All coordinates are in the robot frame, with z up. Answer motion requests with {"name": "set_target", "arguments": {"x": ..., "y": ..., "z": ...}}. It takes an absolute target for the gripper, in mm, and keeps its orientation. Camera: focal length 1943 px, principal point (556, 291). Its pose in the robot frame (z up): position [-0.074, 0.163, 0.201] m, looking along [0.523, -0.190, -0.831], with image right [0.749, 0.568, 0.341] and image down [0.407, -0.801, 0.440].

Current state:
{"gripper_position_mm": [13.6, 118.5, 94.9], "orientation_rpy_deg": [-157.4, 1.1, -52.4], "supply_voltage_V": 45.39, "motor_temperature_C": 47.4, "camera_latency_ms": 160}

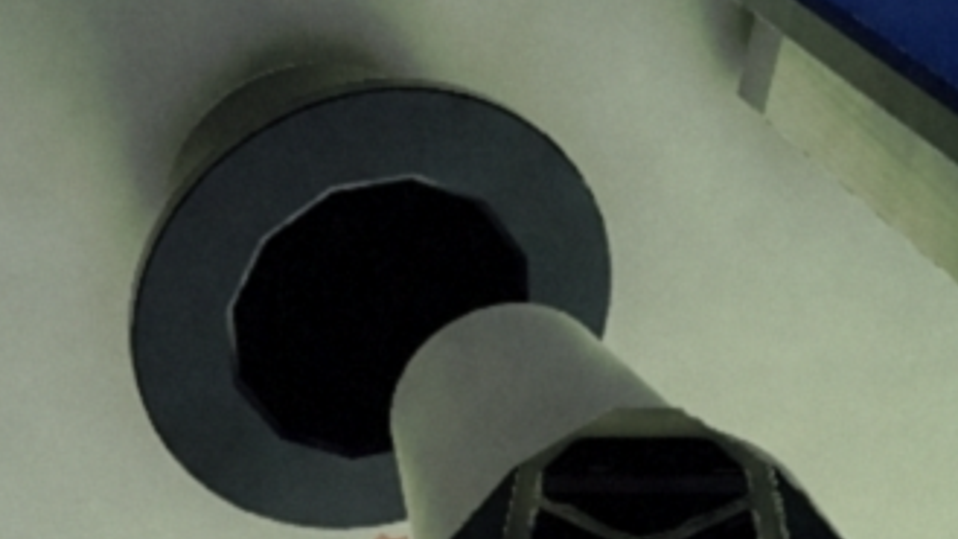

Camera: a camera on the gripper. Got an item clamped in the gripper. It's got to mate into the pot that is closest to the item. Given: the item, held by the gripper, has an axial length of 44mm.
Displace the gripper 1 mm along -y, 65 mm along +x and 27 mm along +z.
{"name": "set_target", "arguments": {"x": 78.6, "y": 117.5, "z": 121.9}}
